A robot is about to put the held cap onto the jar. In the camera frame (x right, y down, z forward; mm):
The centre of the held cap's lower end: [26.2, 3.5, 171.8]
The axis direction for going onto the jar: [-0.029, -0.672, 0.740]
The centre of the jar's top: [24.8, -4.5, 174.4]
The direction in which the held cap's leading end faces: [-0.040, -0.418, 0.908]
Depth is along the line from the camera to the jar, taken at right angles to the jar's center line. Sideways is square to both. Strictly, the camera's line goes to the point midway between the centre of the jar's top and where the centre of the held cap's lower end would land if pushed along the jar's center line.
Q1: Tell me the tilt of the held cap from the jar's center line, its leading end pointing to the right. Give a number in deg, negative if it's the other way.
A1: -5
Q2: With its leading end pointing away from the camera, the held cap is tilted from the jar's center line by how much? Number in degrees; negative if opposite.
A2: 17
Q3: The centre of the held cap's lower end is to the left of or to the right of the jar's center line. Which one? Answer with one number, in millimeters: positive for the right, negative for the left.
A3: 0.1
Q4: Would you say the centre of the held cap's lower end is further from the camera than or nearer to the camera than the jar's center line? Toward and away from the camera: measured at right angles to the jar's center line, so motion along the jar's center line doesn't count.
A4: Further
